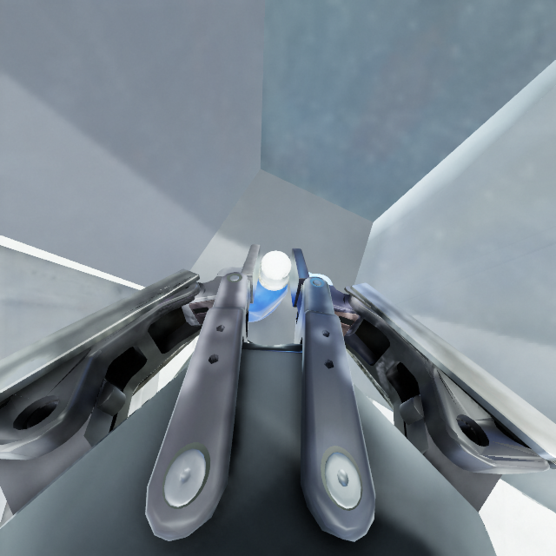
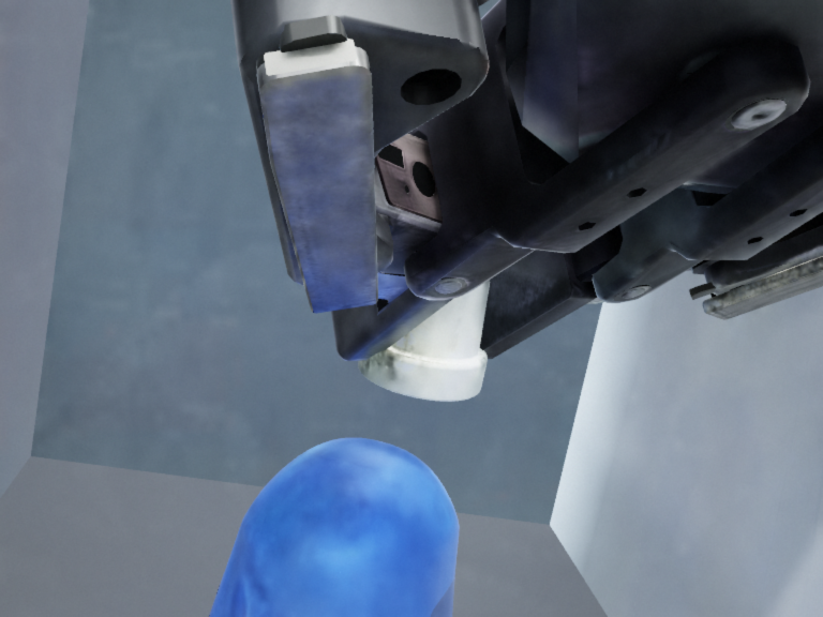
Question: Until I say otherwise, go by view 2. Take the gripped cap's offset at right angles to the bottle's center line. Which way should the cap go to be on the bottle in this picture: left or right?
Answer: left

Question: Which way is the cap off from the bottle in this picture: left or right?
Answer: right

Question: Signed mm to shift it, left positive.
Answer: 7.5 mm

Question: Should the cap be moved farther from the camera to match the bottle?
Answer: No

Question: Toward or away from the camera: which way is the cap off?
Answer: Away from the camera

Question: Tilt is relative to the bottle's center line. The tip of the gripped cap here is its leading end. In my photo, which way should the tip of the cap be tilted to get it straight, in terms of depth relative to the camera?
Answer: Toward the camera

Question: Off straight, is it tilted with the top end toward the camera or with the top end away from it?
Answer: Top toward
